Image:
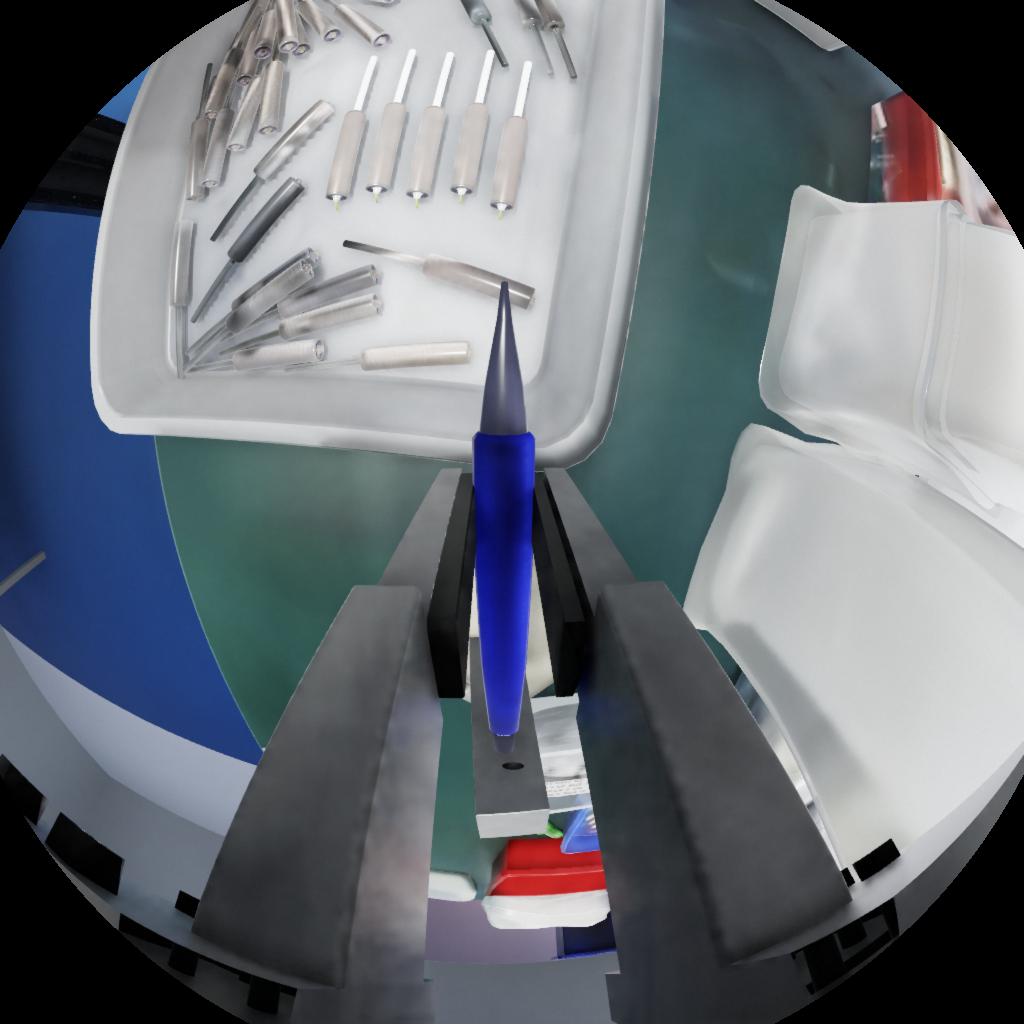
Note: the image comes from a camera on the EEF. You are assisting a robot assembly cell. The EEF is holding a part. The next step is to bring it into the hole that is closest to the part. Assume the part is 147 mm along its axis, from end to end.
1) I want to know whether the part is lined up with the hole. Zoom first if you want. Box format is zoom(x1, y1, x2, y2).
zoom(450, 700, 550, 800)
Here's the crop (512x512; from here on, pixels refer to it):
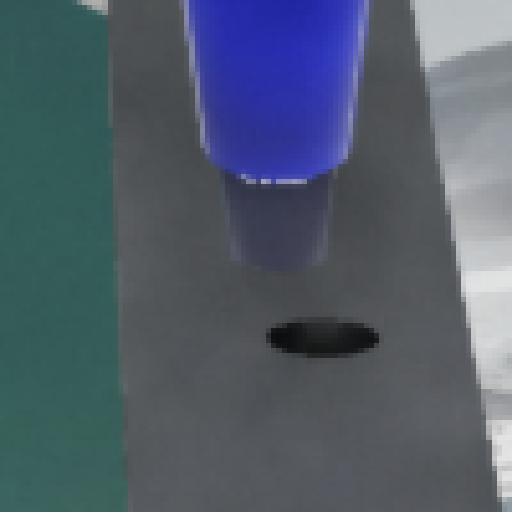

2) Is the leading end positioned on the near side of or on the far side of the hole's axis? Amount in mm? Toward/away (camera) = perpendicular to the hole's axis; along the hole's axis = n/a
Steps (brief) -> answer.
Leading end at [278, 266], hole at [322, 338]
Gap along the axis ≈ 10.7 mm
Pushed straight in, it lands at [279, 332]
Its miss has a component of 5.8 px to the far side
Scale that way ≈ 10.57 px/mm
Offset = 5.8 / 10.57 = 0.5 mm
Final answer: 0.5 mm to the far side

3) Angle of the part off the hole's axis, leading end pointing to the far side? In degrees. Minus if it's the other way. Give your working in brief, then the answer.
Leading end at [278, 266]
30 mm back along its center line: [276, 80]
If it were straight, that would be at [272, 31]
The difference has a component of 46.4 px to the near side
At about 12.21 px/mm, that's 46.4 / 12.21 = 3.8 mm
Its tail end leans asin(3.8 / 30) = 7° that way, so its leading end points to the far side
Final answer: 7
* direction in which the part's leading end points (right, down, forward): [-0.01, 0.85, 0.52]
